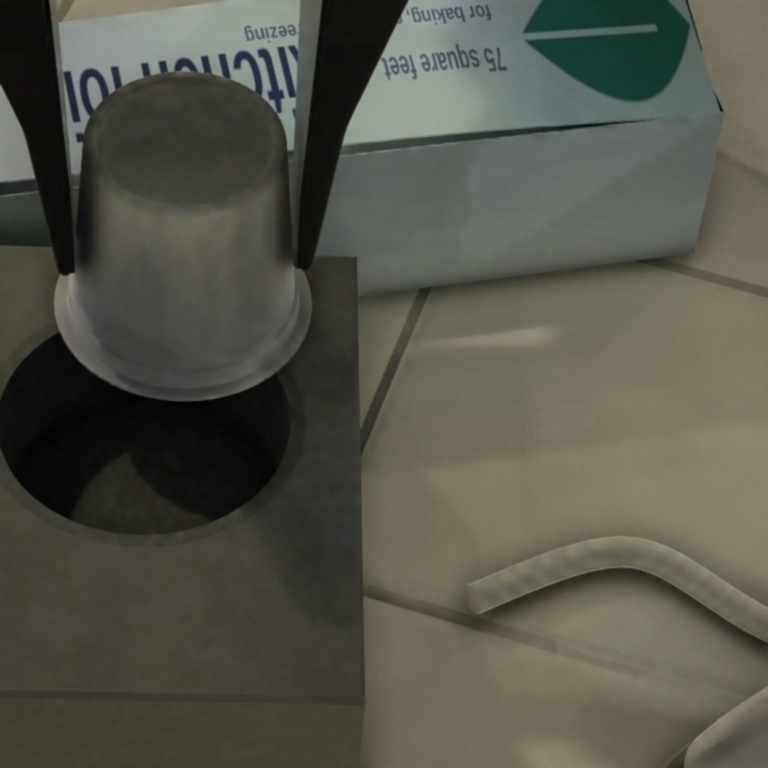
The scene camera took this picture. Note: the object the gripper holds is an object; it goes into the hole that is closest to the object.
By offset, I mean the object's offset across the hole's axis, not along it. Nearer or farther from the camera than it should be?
farther

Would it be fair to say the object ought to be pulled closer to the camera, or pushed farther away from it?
pulled

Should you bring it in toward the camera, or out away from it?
In toward the camera

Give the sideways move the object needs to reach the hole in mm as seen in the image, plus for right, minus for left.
-7.5 mm

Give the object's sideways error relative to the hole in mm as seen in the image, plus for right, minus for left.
+7.5 mm
